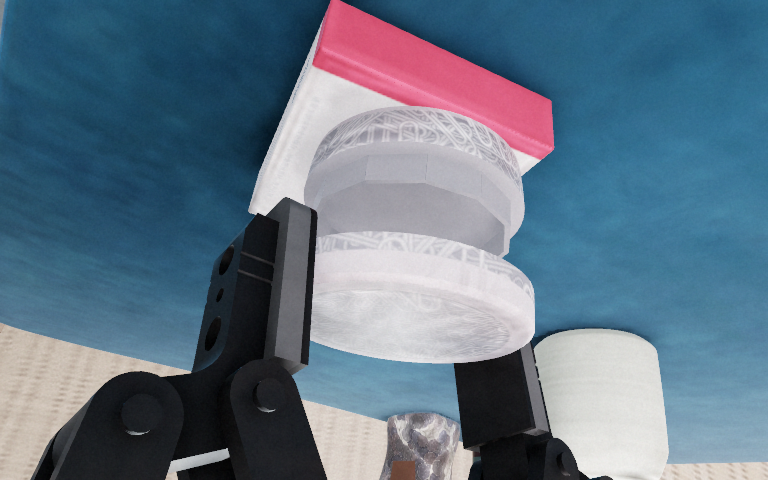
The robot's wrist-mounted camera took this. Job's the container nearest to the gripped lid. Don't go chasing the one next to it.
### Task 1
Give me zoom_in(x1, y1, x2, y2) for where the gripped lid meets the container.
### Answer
zoom_in(130, 0, 570, 440)
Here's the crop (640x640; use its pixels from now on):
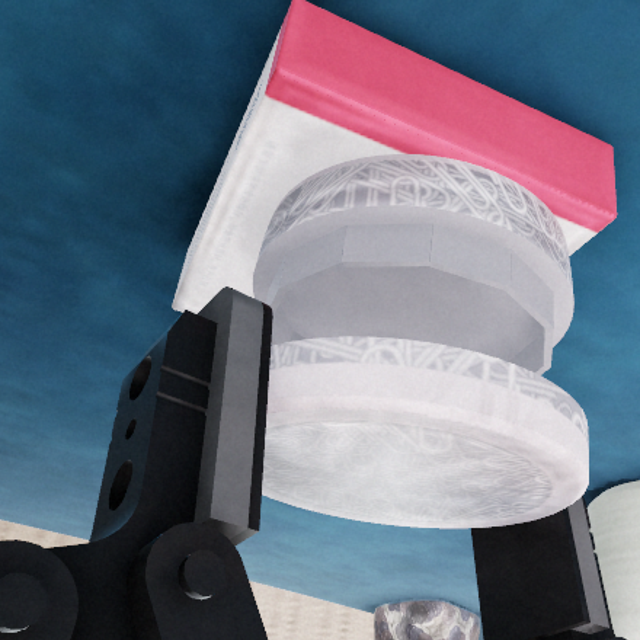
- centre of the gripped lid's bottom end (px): [396, 423]
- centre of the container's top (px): [406, 346]
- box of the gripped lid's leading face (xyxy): [212, 337, 587, 481]
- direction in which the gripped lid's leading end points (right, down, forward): [0.12, -0.89, 0.45]
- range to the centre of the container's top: 14.6 cm
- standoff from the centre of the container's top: 19.7 mm
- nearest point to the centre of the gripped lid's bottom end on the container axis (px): [396, 442]
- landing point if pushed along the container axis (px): [406, 324]
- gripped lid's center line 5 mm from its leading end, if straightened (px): [393, 451]

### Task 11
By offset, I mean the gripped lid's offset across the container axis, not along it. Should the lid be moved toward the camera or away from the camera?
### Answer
away from the camera

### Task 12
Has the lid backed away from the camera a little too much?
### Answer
No

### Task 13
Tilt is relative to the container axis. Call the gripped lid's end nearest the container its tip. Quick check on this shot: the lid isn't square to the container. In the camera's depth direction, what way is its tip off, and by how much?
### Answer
Toward the camera, 3°

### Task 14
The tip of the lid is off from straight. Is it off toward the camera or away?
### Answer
toward

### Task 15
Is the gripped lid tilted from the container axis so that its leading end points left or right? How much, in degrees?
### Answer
0°
